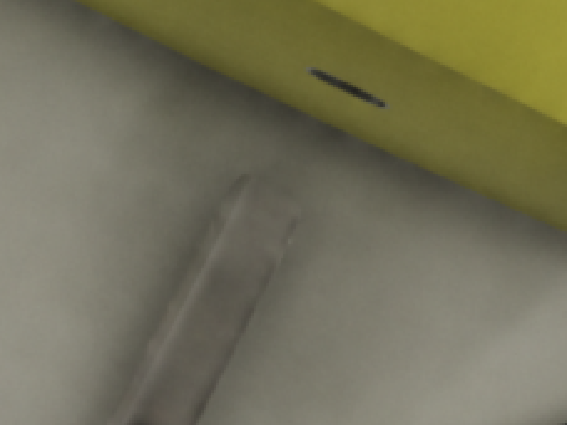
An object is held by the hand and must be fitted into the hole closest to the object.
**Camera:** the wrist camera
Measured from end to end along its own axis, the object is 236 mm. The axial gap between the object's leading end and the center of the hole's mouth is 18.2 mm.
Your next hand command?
Tilt the object's rear end 4° to the right and 5° away from the viewer, pivoting on its leading end. Move the object 5 mm to the right and 3 mm toward the viewer. Then guide it straight in.
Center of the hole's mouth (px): (347, 88)
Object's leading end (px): (272, 190)
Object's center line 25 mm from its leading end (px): (196, 339)
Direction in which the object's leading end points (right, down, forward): [0.41, -0.78, 0.48]
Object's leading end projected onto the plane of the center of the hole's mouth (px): (317, 81)
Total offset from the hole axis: 5 mm
